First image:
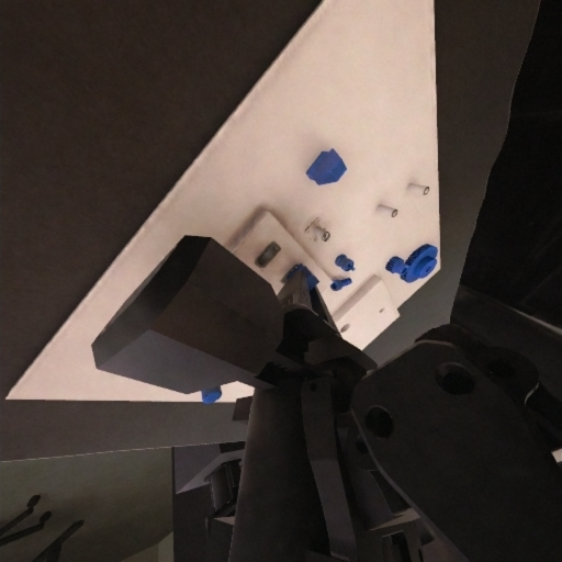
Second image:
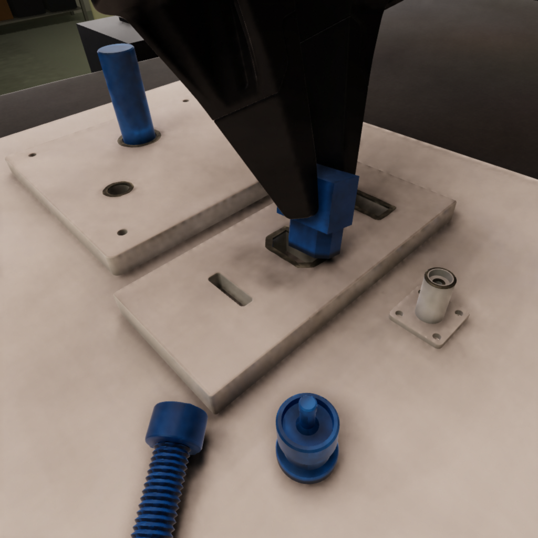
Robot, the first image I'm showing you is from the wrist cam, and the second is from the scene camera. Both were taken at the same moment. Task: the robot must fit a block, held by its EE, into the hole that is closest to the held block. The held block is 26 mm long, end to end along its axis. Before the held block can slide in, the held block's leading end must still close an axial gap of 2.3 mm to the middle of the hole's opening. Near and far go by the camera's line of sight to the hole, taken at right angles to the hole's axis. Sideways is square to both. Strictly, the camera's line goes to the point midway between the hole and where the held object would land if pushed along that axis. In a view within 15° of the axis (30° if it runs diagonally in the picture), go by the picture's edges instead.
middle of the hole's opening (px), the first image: (292, 275)
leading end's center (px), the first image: (297, 272)
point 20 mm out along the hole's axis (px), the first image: (303, 287)
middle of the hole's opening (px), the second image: (295, 247)
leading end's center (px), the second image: (310, 247)
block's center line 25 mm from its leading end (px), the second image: (318, 172)
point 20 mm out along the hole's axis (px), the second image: (294, 196)
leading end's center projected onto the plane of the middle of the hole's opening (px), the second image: (310, 253)
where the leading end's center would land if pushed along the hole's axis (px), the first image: (295, 270)
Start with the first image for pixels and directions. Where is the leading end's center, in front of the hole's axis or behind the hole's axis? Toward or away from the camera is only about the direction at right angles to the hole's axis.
in front
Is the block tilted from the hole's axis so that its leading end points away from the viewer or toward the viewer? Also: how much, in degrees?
away, 12.8°
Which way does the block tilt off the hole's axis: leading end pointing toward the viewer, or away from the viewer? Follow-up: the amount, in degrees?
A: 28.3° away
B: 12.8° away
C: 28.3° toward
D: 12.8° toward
B
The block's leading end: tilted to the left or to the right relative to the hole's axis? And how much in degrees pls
right, 6.4°
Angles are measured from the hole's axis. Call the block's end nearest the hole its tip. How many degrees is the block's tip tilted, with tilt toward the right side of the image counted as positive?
6.4°
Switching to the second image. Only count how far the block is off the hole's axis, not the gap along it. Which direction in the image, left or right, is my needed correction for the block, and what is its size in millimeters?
Left, 5.0 mm
